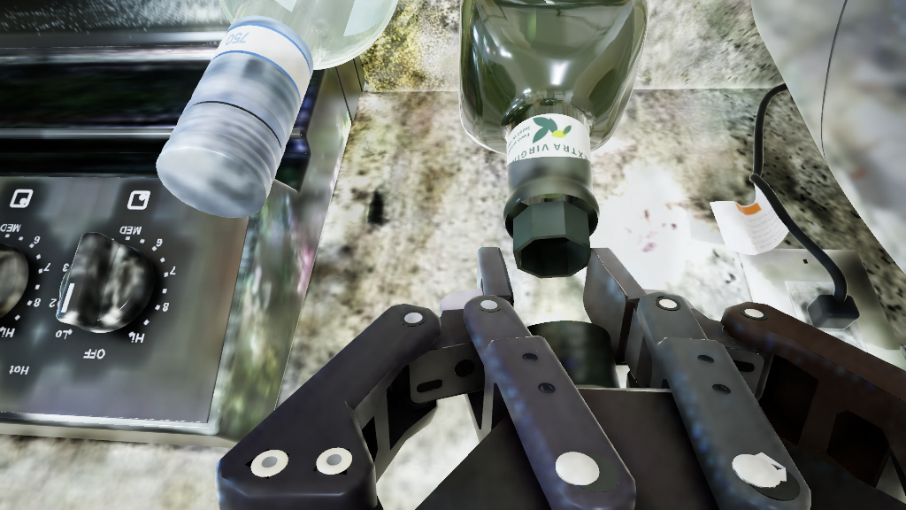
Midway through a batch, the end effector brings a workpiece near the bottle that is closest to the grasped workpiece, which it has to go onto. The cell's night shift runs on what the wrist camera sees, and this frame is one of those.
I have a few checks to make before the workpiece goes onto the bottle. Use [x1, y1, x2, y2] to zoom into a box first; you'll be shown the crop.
[390, 170, 620, 400]
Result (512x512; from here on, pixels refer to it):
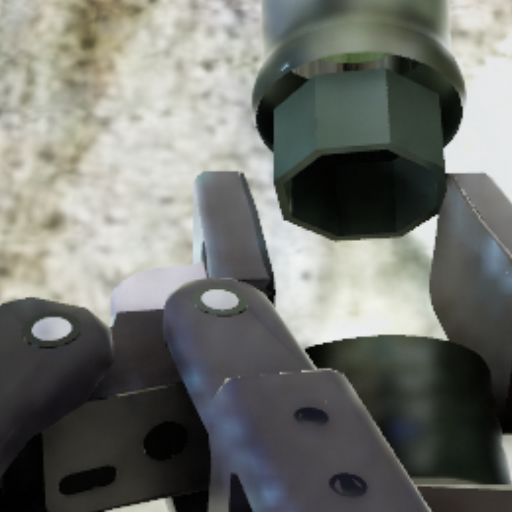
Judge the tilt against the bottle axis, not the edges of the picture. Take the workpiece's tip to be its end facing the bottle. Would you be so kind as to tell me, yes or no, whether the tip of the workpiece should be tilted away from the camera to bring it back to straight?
Yes
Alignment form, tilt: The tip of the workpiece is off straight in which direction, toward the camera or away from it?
The tip is off straight by 3° toward the camera.
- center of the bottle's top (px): (361, 195)
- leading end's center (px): (367, 385)
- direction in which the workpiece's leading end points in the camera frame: [-0.02, -0.84, 0.54]
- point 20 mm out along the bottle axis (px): (366, 317)
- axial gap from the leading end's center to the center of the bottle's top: 30 mm
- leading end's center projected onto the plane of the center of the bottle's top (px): (359, 196)
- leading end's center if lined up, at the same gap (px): (368, 384)
